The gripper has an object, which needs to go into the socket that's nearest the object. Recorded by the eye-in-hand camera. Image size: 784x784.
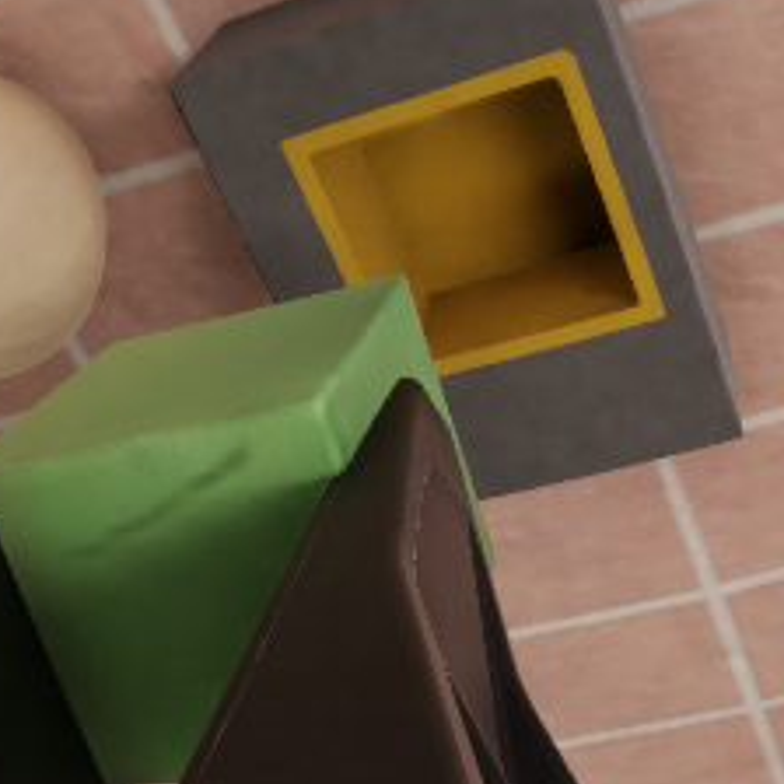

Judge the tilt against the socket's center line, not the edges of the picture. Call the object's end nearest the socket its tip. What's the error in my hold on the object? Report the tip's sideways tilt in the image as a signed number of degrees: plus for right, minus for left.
3°

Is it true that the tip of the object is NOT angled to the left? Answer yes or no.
yes

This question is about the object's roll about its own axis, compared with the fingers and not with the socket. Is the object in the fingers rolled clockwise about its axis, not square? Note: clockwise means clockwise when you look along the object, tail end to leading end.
no

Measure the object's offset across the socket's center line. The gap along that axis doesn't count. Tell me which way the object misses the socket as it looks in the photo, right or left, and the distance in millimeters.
Left, 12.8 millimeters

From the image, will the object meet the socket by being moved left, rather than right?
No

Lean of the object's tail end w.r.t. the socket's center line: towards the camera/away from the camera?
towards

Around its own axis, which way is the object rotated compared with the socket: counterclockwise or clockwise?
clockwise

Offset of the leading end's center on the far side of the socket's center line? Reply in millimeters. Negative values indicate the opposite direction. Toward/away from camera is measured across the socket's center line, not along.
8.4

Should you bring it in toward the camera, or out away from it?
In toward the camera

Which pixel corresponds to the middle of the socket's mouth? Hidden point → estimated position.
(476, 231)

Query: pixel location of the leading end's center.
(302, 456)

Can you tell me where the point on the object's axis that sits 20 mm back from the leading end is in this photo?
(252, 550)

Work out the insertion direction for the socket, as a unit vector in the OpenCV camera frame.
[0.11, -0.40, 0.91]

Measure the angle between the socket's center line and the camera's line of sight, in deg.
29

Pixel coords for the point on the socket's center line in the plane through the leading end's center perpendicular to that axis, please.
(436, 430)

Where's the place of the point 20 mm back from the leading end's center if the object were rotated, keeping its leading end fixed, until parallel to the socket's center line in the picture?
(257, 587)

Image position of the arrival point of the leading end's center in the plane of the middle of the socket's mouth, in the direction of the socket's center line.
(371, 257)

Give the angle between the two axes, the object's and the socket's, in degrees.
13
